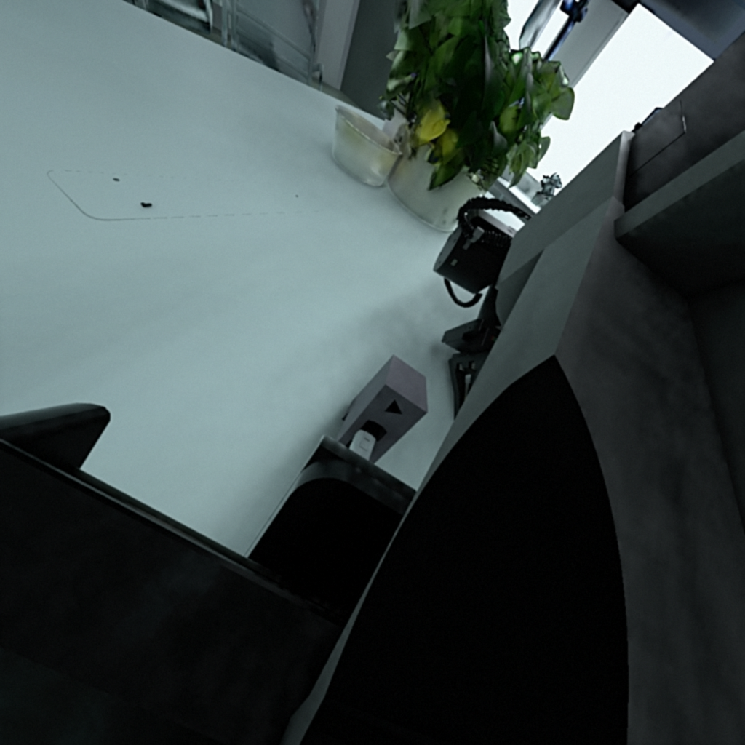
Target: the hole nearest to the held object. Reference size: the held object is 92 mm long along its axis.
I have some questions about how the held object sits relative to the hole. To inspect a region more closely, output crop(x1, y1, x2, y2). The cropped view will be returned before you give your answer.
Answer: crop(330, 370, 430, 470)
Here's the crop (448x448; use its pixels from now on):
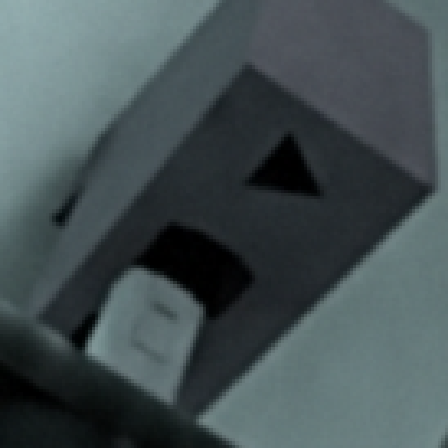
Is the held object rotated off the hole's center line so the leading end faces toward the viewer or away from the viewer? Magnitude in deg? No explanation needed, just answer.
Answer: 12° toward
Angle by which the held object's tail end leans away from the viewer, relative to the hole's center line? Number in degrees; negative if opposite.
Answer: 12
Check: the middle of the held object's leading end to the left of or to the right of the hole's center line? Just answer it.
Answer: left
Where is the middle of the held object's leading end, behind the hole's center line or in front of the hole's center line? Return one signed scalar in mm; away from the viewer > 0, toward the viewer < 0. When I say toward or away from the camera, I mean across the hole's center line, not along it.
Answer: 2.9
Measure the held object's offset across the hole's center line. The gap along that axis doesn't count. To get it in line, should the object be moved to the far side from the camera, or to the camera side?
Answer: To the camera side, 2.9 mm.
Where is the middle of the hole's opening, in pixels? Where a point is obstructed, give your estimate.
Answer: (195, 270)
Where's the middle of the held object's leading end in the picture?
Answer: (159, 298)
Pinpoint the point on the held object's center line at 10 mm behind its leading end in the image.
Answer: (133, 365)
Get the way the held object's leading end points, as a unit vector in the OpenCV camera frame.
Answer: [0.29, -0.58, 0.76]
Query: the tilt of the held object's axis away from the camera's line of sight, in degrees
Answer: 56
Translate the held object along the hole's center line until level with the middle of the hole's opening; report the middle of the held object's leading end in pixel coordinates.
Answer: (165, 279)
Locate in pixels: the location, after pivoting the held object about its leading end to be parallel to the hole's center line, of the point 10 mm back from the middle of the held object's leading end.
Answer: (141, 355)
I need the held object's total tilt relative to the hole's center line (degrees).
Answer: 13
